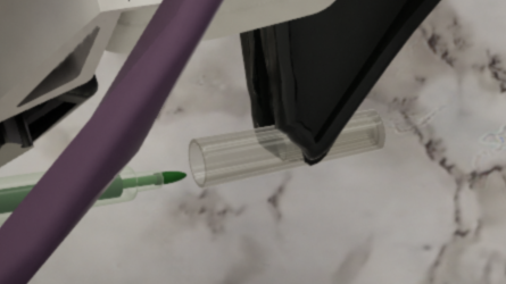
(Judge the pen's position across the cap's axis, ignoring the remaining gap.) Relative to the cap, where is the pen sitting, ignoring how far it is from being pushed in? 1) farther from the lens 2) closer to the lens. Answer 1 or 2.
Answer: 1
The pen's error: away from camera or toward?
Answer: Away from the camera.
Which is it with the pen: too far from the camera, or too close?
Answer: Too far from the camera, 7.8 mm.
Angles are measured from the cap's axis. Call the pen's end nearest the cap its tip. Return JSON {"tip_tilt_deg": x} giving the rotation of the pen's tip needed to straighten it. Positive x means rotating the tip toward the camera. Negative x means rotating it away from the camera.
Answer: {"tip_tilt_deg": 8}
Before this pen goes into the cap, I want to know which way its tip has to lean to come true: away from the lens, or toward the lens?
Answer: Toward the lens
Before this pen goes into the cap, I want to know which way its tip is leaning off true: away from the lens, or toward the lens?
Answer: Away from the lens
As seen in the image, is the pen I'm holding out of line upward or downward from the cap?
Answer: downward
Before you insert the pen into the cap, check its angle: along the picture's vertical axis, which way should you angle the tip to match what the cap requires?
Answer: Up
